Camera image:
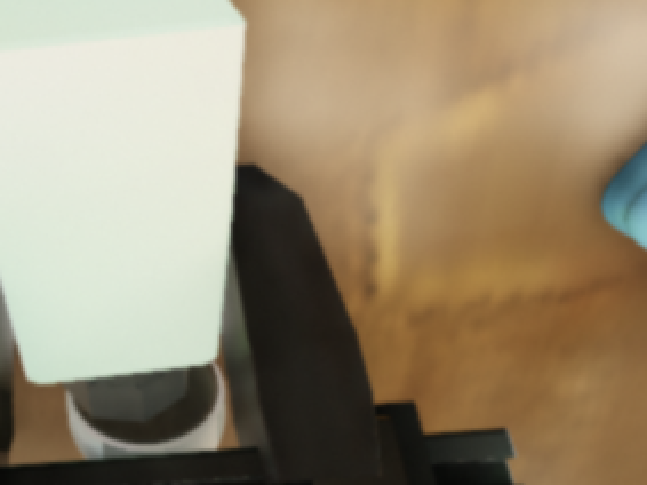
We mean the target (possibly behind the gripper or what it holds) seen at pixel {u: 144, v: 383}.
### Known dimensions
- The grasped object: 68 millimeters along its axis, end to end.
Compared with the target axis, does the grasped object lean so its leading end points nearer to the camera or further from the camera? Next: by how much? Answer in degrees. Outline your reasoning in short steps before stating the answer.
If it were straight, the grasped object would be seen about 46° from end-on
It's seen about 46° from end-on
Its tail end leans 46 - 46 = 0°
Answer: 0 degrees
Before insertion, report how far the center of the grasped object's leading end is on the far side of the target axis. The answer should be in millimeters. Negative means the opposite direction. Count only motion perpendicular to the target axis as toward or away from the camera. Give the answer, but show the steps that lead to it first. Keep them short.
Leading end at (126, 371), target at (144, 383)
Gap along the axis ≈ 3.4 mm
Pushed straight in, it lands at (127, 386)
Its miss has a component of 1.9 px nearer to the camera
Scale that way ≈ 4.38 px/mm
Offset = 1.9 / 4.38 = 0.4 mm
Answer: -0.4
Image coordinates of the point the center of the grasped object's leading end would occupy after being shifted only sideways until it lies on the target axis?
(143, 368)
